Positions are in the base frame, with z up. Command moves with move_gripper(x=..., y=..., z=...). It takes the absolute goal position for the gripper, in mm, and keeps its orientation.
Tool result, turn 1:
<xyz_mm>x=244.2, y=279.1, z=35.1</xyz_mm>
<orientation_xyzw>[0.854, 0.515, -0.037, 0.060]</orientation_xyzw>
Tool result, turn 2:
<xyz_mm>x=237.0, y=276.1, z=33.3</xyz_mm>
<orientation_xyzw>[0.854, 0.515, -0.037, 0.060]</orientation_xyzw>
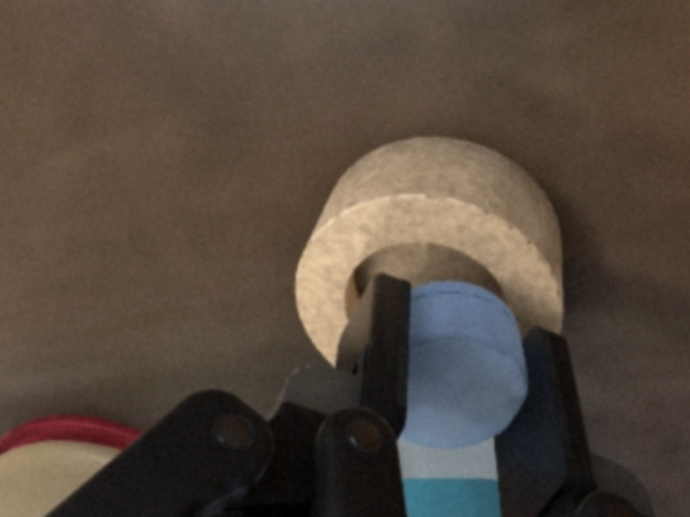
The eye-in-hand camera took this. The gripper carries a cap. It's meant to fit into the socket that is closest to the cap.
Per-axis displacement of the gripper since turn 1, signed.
x=-7.2, y=-3.0, z=-1.8
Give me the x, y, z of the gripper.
x=237.0, y=276.1, z=33.3
